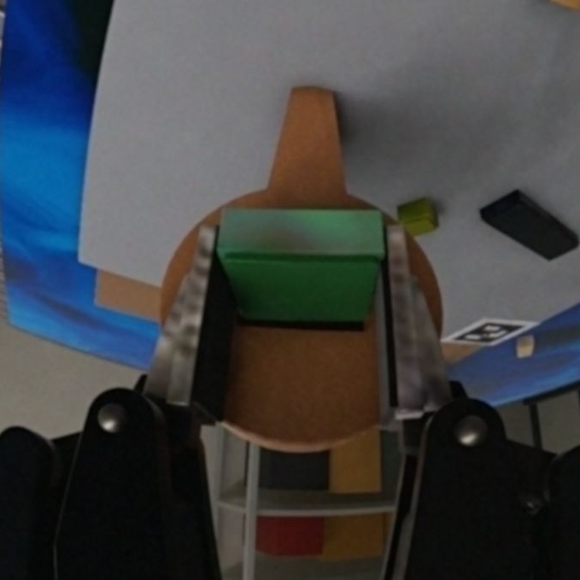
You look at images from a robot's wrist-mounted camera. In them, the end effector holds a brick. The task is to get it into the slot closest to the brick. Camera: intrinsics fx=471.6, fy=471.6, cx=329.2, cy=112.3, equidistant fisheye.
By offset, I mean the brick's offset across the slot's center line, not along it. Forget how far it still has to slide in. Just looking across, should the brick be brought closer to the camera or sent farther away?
farther away

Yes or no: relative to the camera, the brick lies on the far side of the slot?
No

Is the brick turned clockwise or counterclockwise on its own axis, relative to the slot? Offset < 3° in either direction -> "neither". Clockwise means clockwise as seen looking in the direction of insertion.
neither

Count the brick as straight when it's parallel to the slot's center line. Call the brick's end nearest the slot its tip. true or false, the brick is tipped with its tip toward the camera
true

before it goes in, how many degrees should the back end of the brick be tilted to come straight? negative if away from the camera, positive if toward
+2°

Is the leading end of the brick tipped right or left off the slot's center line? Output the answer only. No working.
Right

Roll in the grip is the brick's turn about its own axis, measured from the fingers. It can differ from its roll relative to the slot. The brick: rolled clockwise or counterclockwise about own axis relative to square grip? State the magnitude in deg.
Counterclockwise, 1°

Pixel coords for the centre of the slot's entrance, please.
(302, 301)

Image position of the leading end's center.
(304, 301)

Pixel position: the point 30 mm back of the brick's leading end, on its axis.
(301, 239)

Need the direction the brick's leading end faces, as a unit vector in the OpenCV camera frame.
[-0.02, 0.73, 0.68]

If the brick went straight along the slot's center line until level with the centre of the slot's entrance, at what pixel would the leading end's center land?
(304, 307)
